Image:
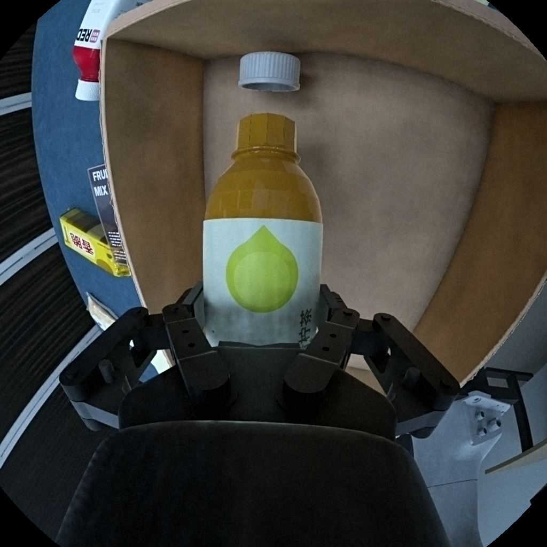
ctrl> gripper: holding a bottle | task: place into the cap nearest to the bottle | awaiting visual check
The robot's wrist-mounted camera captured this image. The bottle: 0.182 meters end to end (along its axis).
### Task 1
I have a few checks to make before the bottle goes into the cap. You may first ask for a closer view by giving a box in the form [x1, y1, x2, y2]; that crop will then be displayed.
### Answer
[90, 20, 400, 330]
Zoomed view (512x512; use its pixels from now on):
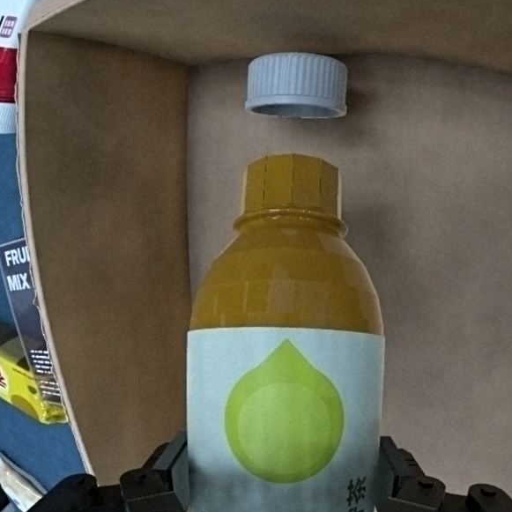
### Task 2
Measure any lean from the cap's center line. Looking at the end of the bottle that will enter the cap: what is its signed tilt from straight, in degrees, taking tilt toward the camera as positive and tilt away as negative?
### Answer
-27°
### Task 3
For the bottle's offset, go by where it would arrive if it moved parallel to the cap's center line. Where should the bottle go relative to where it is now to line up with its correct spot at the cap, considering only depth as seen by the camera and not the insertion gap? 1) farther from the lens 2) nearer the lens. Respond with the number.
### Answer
1
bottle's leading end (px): (292, 176)
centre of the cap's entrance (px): (295, 111)
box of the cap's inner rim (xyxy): [250, 104, 340, 117]
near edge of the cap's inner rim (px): (295, 104)
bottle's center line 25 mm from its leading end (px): (289, 238)
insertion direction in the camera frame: [0.05, -0.81, -0.58]
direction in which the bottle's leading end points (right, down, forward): [0.03, -0.99, -0.15]
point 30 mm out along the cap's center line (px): (292, 177)
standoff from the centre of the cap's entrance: 29 mm
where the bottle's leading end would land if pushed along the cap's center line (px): (296, 101)
